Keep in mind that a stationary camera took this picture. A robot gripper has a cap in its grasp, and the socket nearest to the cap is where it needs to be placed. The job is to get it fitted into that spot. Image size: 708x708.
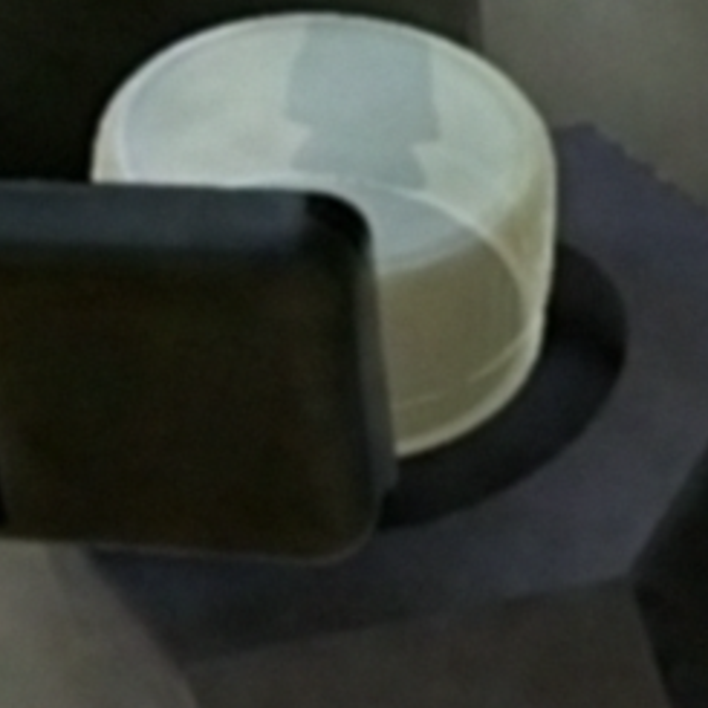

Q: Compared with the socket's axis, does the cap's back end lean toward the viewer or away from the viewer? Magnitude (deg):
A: 7° toward
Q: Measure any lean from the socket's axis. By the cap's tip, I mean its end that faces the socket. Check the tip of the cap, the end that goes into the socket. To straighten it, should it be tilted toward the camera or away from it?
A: Toward the camera
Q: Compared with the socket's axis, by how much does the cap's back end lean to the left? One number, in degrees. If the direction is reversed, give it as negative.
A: -18
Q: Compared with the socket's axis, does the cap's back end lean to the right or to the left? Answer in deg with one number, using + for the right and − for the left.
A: +18
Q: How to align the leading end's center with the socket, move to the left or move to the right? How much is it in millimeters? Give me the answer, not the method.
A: 3.5 mm right
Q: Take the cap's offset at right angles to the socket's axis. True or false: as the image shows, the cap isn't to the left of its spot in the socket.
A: False
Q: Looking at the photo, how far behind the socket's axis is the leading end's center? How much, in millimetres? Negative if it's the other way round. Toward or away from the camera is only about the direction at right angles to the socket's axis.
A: -2.1
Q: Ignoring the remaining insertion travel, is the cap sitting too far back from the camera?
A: No.
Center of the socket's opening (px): (401, 372)
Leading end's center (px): (316, 310)
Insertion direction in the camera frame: [0.28, 0.79, 0.54]
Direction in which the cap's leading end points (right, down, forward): [-0.04, 0.80, 0.60]
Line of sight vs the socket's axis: 53°
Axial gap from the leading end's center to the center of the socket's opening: 8.1 mm
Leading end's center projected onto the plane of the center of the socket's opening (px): (354, 412)
